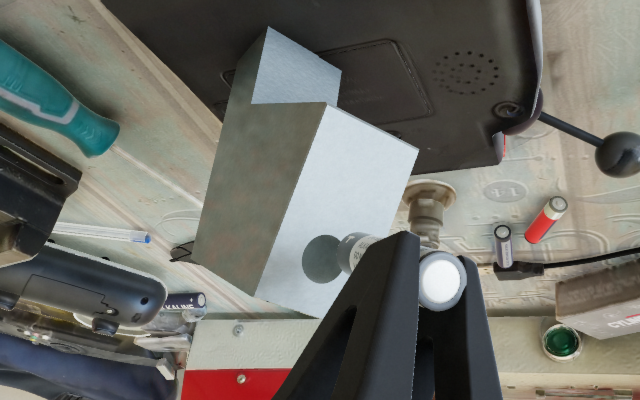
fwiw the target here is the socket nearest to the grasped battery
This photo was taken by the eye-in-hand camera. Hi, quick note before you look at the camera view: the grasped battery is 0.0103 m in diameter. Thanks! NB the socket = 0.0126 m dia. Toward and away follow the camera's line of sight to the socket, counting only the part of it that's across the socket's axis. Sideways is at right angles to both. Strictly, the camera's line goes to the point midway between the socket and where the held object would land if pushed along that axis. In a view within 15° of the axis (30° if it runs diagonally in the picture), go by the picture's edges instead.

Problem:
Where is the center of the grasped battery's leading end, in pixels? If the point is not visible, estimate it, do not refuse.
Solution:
[355, 253]

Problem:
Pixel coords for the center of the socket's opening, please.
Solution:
[324, 259]

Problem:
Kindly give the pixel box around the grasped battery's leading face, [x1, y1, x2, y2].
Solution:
[334, 231, 375, 275]

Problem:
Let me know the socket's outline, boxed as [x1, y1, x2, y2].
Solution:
[301, 234, 345, 283]

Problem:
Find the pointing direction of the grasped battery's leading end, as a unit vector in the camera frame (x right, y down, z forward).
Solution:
[-0.28, -0.03, 0.96]

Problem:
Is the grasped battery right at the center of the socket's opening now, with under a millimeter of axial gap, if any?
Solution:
No

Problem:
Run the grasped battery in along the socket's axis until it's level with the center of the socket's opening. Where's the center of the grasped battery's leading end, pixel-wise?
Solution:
[322, 241]

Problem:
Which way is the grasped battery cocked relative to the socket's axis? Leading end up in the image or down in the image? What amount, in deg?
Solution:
0°

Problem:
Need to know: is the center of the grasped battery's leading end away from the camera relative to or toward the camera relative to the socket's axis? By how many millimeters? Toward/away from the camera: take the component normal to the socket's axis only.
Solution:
2.3 mm toward

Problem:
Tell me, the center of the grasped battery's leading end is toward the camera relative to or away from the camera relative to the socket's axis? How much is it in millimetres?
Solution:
2.3 mm toward

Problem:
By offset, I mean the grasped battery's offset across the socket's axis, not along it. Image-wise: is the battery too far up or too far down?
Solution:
Too far up

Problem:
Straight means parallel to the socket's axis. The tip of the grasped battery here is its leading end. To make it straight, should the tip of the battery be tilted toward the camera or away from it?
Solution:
The tip should be tilted 13° toward the camera.

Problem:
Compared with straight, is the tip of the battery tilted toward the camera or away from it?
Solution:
The tip is tilted 13° away from the camera.
